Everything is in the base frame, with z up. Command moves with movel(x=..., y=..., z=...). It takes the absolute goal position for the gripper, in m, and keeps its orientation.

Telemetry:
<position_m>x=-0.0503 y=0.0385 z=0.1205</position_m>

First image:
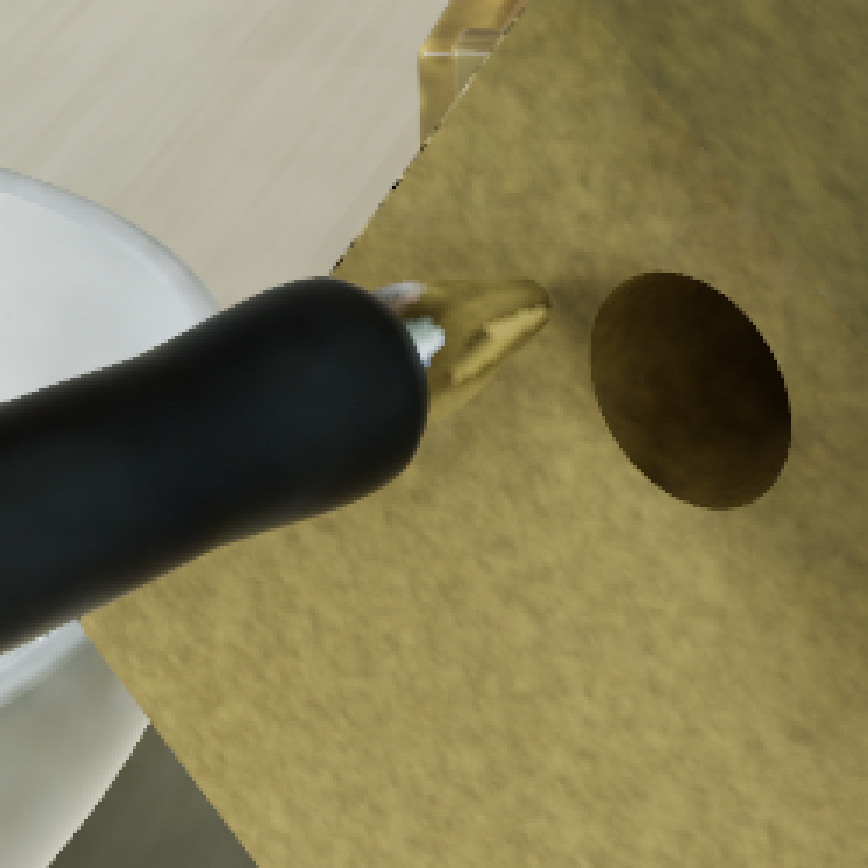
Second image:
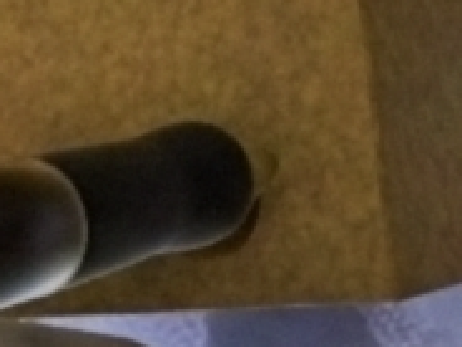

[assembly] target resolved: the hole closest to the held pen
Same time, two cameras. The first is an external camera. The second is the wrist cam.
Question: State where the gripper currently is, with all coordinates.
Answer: x=-0.0503 y=0.0385 z=0.1205
